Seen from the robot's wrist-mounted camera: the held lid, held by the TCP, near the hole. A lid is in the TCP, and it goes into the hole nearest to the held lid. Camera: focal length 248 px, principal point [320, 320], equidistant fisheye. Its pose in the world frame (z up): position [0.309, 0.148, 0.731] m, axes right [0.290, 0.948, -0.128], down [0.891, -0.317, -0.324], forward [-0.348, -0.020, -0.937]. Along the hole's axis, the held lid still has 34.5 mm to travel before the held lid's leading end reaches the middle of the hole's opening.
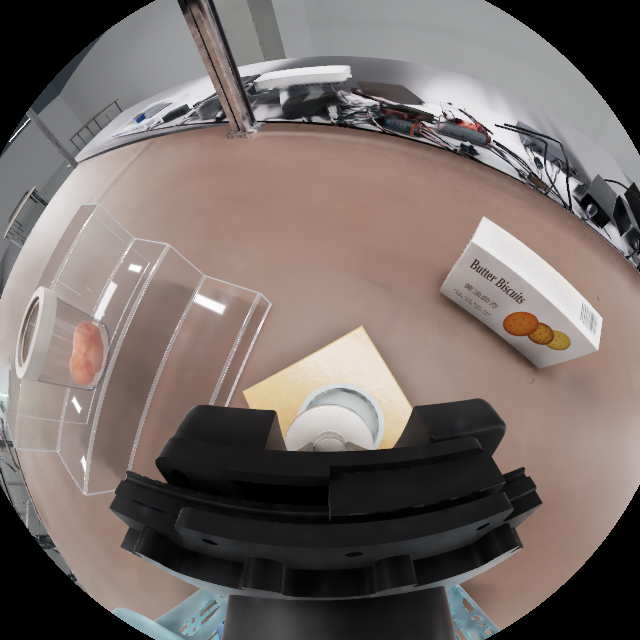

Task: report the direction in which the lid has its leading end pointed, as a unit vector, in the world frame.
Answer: [-0.02, -0.12, -0.99]
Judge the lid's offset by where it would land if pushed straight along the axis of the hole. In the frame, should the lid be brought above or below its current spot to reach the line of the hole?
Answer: Above
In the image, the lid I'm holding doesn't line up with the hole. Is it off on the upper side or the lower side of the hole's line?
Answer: lower
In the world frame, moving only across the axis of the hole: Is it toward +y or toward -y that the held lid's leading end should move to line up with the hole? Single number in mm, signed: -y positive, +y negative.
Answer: -9.0
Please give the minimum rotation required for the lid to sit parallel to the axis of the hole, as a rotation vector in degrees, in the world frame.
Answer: [7, -1, 0]
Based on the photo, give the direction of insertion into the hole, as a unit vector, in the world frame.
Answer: [0.00, 0.00, -1.00]
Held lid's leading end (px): [328, 446]
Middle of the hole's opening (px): [339, 425]
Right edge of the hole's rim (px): [379, 424]
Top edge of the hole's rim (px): [339, 387]
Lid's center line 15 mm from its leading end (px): [329, 450]
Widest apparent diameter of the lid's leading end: 89 px
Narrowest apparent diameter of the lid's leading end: 83 px
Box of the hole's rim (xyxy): [301, 387, 379, 463]
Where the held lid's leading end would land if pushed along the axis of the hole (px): [332, 439]
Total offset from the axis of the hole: 13.0 mm
